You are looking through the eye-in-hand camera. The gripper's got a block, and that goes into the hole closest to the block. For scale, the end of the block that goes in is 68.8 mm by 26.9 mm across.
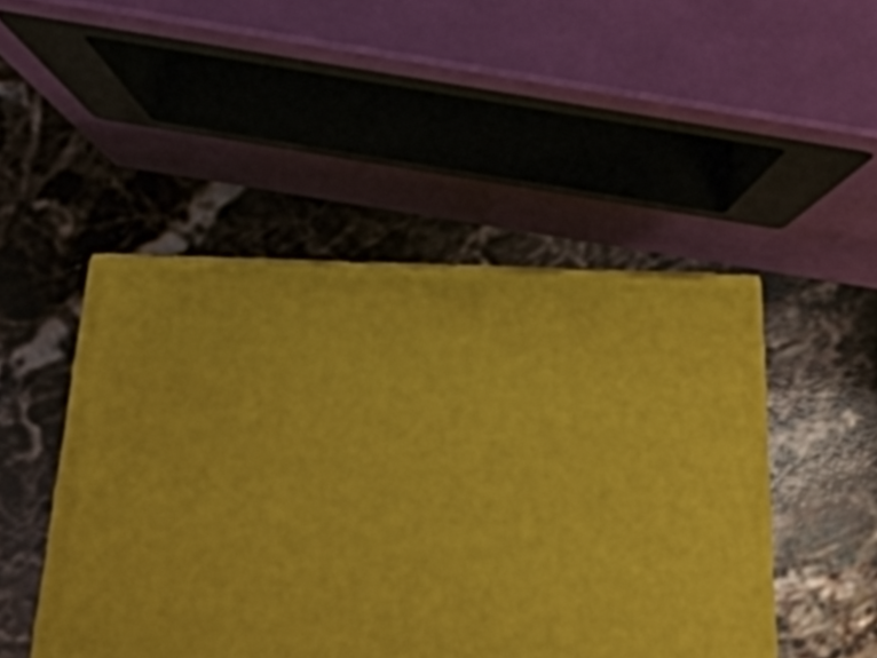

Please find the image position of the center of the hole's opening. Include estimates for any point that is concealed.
[437, 133]
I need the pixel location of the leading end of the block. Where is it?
[432, 284]
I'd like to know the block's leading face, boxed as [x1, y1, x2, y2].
[85, 248, 765, 313]
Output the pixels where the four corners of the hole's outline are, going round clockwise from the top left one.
[81, 34], [787, 149], [724, 213], [152, 120]
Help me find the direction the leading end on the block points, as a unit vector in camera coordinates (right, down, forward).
[0.02, -0.95, 0.32]
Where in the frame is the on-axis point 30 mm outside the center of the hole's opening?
[385, 414]
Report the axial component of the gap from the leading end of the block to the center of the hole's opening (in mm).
14.8
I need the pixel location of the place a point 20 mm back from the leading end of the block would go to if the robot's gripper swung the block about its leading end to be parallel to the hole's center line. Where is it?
[400, 467]
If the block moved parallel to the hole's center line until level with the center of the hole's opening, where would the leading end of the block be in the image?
[455, 159]
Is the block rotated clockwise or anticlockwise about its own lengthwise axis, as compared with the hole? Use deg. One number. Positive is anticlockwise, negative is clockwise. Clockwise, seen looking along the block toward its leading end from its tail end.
0.4
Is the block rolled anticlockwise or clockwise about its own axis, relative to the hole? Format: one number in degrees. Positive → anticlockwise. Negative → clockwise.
0.4
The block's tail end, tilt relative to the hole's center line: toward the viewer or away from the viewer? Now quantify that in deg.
1.2° toward
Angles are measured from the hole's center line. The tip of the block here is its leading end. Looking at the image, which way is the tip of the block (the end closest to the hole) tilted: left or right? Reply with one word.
left
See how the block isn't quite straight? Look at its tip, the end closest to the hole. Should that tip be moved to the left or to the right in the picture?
Right
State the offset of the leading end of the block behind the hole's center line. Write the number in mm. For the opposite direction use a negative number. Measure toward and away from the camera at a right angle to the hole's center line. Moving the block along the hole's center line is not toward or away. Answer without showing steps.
9.2
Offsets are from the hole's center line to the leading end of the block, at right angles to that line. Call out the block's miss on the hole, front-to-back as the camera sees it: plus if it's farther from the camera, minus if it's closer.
+9.2 mm
